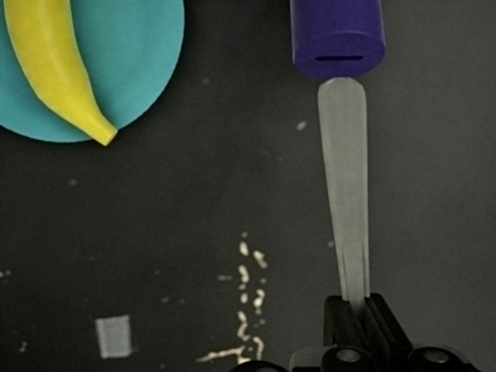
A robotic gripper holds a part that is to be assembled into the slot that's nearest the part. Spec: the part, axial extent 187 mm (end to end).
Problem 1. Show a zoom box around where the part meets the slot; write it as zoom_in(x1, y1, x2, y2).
zoom_in(230, 20, 460, 250)
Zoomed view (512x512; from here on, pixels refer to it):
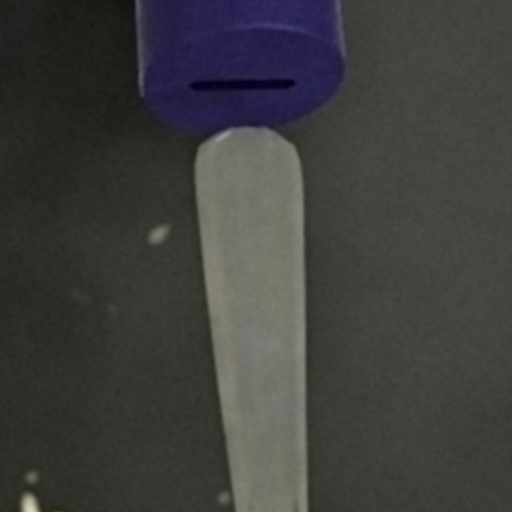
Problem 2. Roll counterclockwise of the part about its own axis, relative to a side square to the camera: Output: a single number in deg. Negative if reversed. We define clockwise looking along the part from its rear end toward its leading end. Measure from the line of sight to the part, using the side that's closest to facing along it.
-11
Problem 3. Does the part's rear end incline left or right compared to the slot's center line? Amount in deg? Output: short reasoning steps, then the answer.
Leading end at (245, 129)
50 mm back along its center line: (265, 448)
If it were straight, that would be at (271, 449)
The difference has a component of 5.3 px left
At about 7.3 px/mm, that's 5.3 / 7.3 = 0.7 mm
Its rear end leans asin(0.7 / 50) = 1° that way, so its leading end points right
Answer: 1° left
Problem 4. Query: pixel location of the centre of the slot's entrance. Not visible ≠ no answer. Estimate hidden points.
(242, 84)
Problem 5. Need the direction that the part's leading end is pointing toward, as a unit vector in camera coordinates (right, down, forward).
[0.00, -0.95, 0.31]
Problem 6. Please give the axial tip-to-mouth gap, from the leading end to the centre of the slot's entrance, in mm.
8.0
